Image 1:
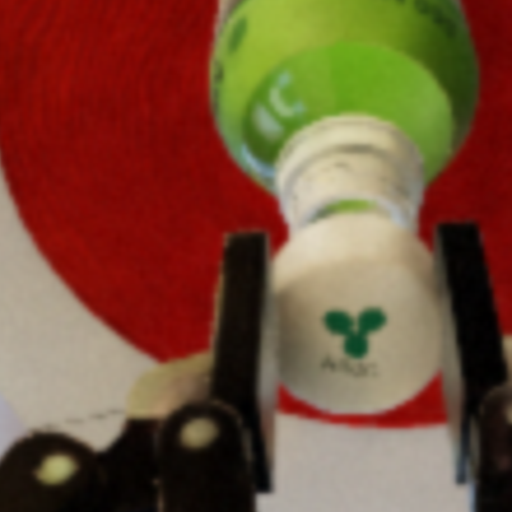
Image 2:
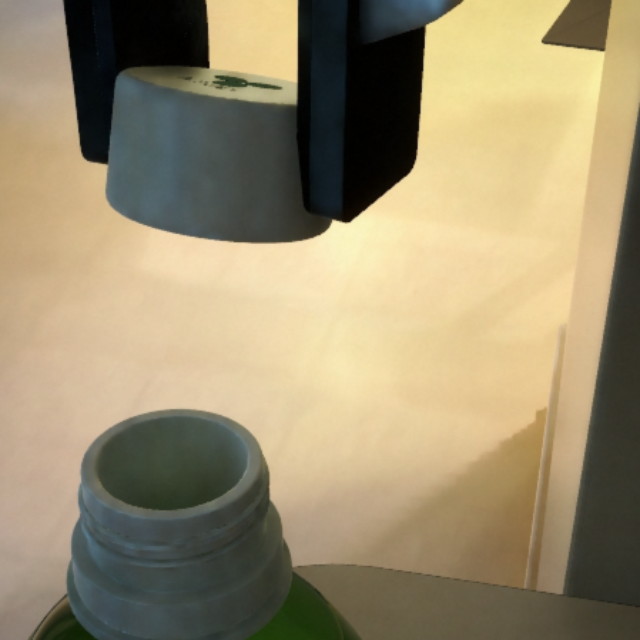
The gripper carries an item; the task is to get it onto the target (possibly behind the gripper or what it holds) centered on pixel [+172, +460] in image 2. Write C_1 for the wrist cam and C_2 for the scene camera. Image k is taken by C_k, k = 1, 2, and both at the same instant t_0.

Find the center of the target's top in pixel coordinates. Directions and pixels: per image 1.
(353, 240)
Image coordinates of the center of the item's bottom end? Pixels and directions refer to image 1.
(353, 290)
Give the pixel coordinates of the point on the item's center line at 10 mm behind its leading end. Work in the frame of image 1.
(355, 318)
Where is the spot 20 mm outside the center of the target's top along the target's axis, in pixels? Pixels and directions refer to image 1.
(357, 308)
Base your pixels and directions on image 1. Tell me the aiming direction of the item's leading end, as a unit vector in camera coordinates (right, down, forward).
[0.04, -0.33, 0.94]
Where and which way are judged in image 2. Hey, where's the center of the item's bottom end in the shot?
(219, 215)
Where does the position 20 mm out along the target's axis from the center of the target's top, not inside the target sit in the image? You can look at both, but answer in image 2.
(163, 336)
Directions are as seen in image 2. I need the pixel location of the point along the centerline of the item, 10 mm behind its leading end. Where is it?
(227, 140)
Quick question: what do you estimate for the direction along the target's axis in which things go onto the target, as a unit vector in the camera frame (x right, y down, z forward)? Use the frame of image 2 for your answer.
[-0.02, 0.84, 0.54]
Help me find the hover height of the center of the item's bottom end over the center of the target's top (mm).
30.9
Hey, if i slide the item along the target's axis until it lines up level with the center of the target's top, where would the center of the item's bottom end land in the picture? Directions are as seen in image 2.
(226, 404)
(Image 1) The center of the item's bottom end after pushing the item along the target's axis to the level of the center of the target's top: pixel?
(347, 182)
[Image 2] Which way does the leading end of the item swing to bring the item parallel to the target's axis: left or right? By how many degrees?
9 degrees right
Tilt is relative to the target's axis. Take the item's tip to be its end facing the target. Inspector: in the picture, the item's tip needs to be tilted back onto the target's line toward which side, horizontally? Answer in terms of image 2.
Right
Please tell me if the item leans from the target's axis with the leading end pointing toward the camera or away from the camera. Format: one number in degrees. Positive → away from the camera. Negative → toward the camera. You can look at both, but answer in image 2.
-13
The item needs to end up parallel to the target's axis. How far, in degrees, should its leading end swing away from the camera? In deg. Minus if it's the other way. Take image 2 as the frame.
13
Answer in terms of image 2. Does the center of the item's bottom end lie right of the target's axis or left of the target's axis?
Right
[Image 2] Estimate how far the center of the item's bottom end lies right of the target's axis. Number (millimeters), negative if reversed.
8.0
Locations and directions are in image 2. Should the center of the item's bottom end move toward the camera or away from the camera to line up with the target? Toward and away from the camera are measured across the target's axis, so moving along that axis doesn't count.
Toward
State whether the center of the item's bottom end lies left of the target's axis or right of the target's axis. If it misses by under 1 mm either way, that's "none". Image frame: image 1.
none
